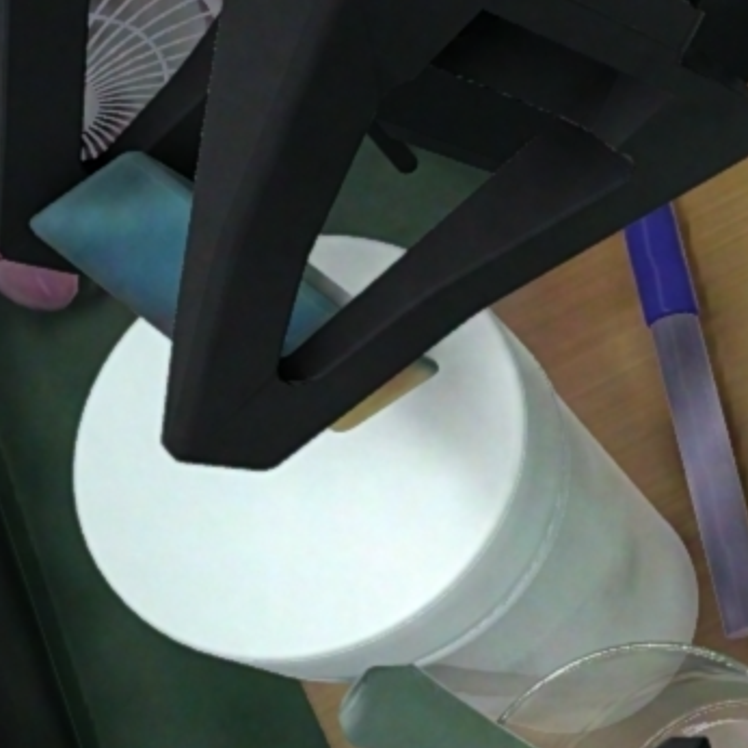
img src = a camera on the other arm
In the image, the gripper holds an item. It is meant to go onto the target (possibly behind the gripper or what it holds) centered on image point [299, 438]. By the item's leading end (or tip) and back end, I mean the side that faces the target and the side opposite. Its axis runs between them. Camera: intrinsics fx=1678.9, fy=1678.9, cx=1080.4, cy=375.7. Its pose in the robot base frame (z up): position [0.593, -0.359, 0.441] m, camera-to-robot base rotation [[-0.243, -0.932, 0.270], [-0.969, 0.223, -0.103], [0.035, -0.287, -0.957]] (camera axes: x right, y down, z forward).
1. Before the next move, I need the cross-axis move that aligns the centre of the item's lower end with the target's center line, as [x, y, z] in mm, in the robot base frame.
[-4.6, 13.6, 0.0]
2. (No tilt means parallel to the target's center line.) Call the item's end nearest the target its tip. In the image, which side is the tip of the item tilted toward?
Right
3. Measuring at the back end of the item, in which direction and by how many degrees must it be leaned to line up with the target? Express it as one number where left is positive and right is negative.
-9°
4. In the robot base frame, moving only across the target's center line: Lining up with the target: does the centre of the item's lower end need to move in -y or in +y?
+y
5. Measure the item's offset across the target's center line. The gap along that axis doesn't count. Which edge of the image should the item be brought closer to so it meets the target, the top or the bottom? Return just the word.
bottom
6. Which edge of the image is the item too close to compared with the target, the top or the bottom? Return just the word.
top
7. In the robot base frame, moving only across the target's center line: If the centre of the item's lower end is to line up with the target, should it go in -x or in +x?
-x
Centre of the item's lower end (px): (296, 327)
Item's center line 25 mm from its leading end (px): (184, 268)
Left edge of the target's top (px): (73, 436)
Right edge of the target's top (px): (522, 440)
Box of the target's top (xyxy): [73, 233, 520, 659]
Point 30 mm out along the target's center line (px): (212, 385)
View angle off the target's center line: 27 deg
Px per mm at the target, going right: 6.4
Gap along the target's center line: 33 mm
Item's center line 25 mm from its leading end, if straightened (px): (215, 266)
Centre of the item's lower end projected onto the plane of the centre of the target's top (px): (381, 392)
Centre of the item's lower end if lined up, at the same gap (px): (201, 379)
